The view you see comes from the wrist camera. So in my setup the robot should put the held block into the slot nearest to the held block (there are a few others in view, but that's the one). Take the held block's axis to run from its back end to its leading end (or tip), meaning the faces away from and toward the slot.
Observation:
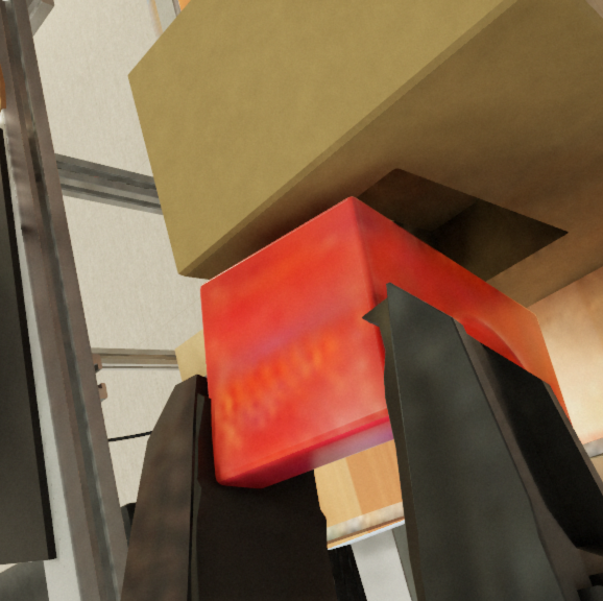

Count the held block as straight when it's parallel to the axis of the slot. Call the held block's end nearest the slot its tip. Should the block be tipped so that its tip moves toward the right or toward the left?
Its tip should move toward the left.
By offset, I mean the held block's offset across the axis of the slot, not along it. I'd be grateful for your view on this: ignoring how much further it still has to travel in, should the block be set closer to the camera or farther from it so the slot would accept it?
farther
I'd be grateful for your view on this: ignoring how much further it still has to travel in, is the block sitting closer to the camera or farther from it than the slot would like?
closer
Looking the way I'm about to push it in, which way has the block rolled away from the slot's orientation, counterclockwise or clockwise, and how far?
Clockwise, 7°.
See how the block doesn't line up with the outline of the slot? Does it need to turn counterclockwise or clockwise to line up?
counterclockwise
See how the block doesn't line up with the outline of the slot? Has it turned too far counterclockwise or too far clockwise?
clockwise
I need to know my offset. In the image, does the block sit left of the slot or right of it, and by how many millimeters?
Left of it, 10.9 mm
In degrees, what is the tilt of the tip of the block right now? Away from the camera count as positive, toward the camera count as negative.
+7°
